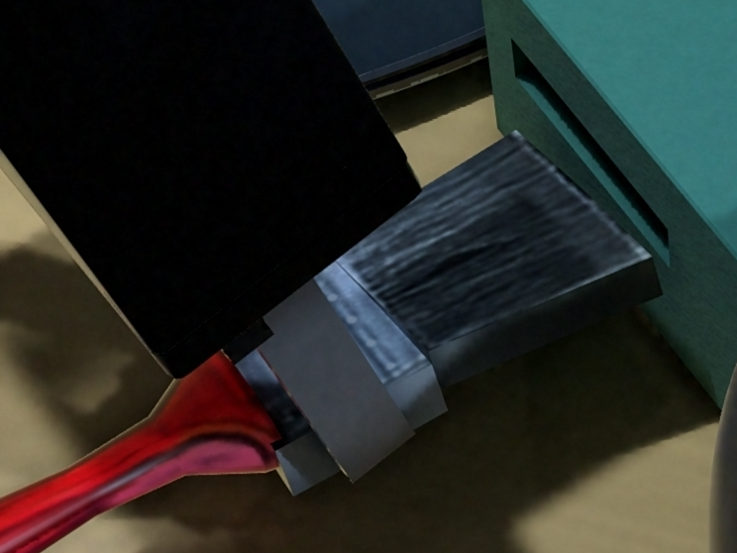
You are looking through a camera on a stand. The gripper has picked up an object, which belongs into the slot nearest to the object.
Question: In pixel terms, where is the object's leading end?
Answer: (589, 209)
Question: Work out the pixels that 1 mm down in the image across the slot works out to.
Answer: 5.7
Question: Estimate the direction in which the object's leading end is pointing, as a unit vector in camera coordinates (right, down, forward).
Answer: [0.85, -0.48, 0.24]
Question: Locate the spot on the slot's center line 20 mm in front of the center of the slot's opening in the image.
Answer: (492, 203)
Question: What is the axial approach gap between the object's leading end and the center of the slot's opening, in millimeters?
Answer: 4.1 mm
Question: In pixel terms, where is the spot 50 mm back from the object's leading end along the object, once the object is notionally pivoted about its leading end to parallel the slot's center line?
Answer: (344, 344)
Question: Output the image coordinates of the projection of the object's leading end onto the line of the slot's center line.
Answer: (569, 161)
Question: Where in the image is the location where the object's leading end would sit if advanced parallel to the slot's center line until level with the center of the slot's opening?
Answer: (609, 198)
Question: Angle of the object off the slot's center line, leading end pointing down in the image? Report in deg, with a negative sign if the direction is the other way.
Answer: 0
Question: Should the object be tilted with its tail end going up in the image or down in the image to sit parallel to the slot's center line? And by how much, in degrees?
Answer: 0 degrees
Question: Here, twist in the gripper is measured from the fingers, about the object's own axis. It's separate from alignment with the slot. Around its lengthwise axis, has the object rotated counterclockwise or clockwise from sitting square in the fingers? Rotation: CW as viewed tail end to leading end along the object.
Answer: counterclockwise
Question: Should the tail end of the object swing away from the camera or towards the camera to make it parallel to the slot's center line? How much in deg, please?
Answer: towards, 1 degree
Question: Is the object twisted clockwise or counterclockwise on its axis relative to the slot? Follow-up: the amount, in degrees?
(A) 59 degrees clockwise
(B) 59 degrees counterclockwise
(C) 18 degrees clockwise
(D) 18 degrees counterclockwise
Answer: D
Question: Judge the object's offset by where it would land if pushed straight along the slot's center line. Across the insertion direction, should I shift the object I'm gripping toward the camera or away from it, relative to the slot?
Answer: I should shift it toward the camera.
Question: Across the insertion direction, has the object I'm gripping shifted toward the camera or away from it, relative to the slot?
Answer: It has shifted away from the camera.
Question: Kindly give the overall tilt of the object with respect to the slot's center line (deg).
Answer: 1 degree
